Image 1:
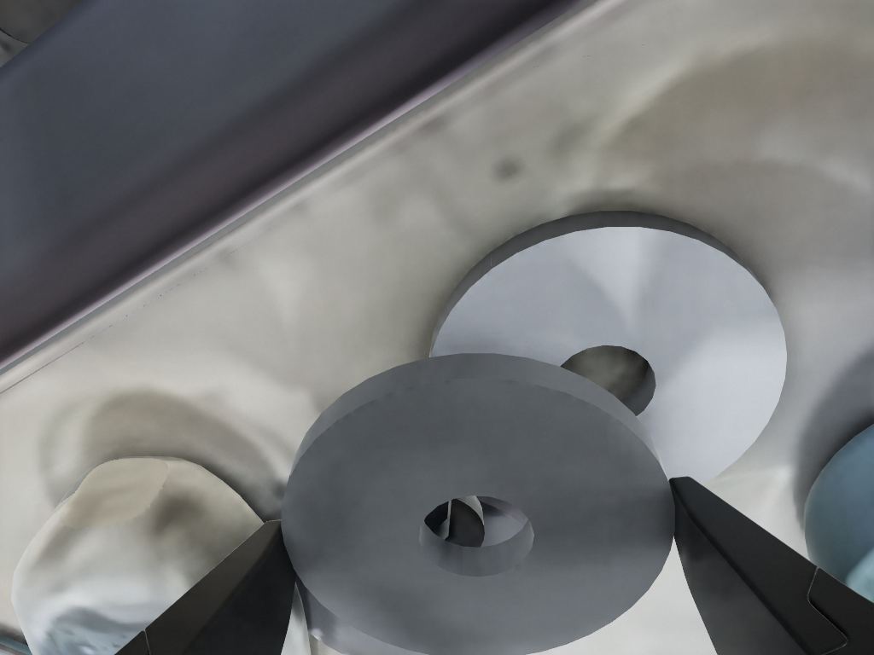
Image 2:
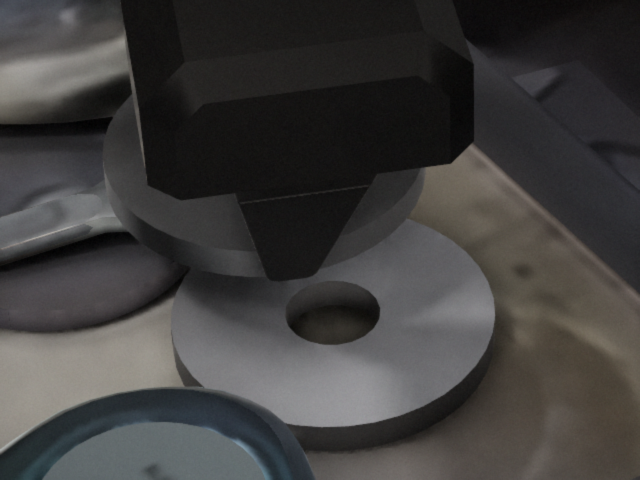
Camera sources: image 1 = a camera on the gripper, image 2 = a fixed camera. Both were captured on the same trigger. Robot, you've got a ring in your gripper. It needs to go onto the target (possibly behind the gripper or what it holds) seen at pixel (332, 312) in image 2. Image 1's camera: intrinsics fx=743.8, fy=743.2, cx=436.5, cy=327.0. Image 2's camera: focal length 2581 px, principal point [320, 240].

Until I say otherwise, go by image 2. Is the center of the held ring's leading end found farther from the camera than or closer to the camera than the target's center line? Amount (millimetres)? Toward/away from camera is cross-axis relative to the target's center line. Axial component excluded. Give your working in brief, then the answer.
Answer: Image 2: leading end at [265, 169], target at [332, 312]
Image 1: leading end at [475, 508], target at [603, 388]
Let g be the gap along the axis, d the offset away from image 2's camera, and s the offset to the right in image 2
s ≈ -13.5 mm
In image 2 it looks 33.7 mm out along the axis: 0.74 g + 0.67 d + 0.01 s = 33.7
In image 1 it looks -29.9 mm across the axis (right is positive): -0.97 d + 0.26 s = -29.9
Solving: g = 21.1 mm, d = 27.2 mm
Answer: farther, 27.2 mm
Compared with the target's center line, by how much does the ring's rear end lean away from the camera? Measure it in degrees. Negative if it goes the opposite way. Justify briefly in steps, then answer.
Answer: If it were straight, the ring would be seen about 51° from end-on
It's seen about 50° from end-on
Its rear end leans 51 - 50 = 1° closer to the camera, so its leading end points farther from the camera
Answer: -1
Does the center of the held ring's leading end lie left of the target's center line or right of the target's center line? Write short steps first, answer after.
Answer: Leading end at [265, 169], target at [332, 312]
Gap along the axis ≈ 21.0 mm
Pushed straight on, it lands at [269, 238]
Its miss has a component of 58.2 px left
Scale that way ≈ 4.3 px/mm
Offset = 58.2 / 4.3 = 13.5 mm
Answer: left
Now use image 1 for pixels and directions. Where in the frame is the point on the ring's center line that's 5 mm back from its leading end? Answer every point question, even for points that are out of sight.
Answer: [476, 527]
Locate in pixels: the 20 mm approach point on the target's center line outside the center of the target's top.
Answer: [619, 452]
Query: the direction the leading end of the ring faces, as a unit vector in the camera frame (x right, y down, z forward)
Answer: [0.03, -0.52, 0.85]
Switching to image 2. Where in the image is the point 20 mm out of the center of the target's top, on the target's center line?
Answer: [329, 246]
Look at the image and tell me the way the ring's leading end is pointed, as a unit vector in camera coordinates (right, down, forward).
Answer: [0.03, 0.75, 0.66]
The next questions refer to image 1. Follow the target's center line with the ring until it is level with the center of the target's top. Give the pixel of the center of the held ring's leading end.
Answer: [474, 439]
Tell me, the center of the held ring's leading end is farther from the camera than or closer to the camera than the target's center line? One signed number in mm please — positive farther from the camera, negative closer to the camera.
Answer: 10.2
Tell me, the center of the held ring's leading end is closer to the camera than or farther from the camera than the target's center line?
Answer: farther
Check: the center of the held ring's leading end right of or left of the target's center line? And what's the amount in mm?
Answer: left, 28.7 mm
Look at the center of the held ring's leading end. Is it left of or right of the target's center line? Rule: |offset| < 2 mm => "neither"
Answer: left
